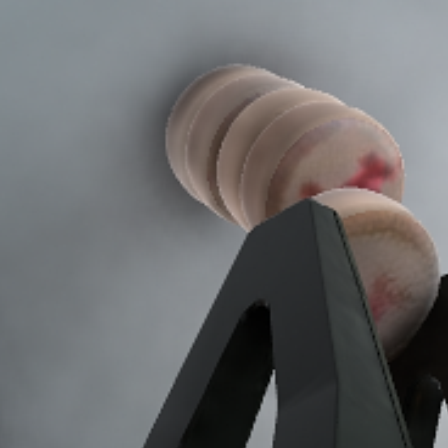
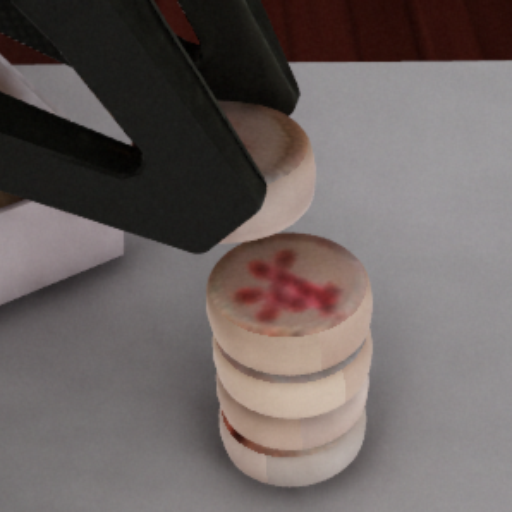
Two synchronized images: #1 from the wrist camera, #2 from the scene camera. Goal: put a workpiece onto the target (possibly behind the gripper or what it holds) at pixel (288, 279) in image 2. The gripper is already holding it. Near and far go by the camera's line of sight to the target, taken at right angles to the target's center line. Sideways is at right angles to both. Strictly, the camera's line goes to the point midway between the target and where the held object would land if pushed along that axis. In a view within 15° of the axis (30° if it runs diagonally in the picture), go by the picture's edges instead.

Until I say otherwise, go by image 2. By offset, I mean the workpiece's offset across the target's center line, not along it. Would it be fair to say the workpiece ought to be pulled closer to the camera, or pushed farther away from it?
pulled

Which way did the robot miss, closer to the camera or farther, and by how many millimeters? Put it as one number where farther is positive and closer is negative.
+6.1 mm

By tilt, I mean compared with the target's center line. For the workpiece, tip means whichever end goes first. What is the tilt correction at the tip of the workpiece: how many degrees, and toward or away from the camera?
3° away from the camera

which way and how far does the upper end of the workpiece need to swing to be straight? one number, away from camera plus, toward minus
-3°
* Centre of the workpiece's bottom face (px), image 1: (332, 269)
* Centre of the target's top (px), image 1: (339, 197)
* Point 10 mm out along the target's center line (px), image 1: (373, 219)
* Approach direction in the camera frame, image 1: [-0.53, -0.37, 0.76]
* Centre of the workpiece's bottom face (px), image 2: (229, 197)
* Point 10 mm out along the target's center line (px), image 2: (284, 231)
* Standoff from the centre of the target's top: 12.4 mm
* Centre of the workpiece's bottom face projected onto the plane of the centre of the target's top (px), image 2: (237, 258)
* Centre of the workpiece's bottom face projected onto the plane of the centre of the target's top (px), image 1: (293, 238)
